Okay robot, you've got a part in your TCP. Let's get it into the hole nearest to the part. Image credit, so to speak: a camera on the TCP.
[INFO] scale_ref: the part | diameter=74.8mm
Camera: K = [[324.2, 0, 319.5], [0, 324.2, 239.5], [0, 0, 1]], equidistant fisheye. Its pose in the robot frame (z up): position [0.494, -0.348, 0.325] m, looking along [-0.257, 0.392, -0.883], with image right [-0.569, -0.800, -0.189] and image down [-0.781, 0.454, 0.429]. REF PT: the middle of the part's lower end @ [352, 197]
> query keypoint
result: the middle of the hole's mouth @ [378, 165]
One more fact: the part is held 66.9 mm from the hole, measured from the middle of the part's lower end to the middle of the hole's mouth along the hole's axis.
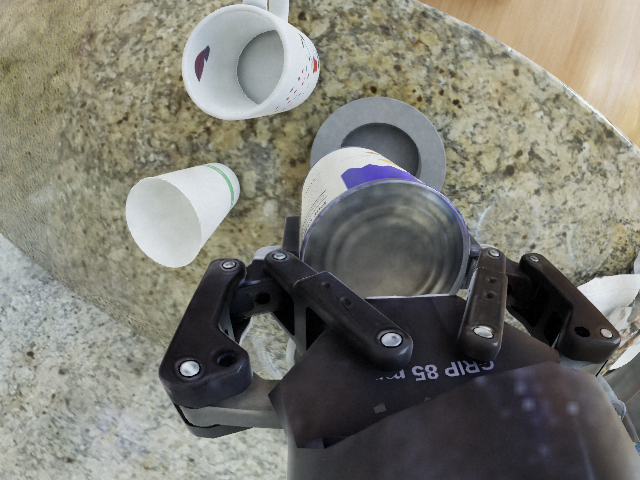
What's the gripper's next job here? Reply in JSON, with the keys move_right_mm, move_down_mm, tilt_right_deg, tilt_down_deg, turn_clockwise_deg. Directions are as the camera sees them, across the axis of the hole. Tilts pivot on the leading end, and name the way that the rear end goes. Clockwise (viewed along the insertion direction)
{"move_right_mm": 16.5, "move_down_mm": -9.6, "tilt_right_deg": -13, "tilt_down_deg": 3, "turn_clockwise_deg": 0}
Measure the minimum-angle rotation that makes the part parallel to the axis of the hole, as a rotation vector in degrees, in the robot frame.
[-13, 5, 0]
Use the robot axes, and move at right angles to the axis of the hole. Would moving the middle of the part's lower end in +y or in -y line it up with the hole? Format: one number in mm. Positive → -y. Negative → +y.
19.1
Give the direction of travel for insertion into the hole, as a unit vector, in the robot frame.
[0.00, 0.00, -1.00]
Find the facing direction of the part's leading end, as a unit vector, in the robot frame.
[0.09, 0.22, -0.97]
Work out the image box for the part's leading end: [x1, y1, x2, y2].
[301, 146, 401, 244]
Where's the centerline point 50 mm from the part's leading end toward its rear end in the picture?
[364, 219]
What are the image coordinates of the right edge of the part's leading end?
[401, 197]
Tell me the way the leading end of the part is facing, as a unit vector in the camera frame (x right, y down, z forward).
[-0.04, -0.39, 0.92]
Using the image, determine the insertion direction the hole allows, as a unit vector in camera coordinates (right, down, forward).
[0.19, -0.43, 0.88]
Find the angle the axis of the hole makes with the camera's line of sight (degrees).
12°
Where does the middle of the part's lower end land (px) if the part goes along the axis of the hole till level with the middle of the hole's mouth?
[359, 174]
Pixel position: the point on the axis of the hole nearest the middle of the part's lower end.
[376, 185]
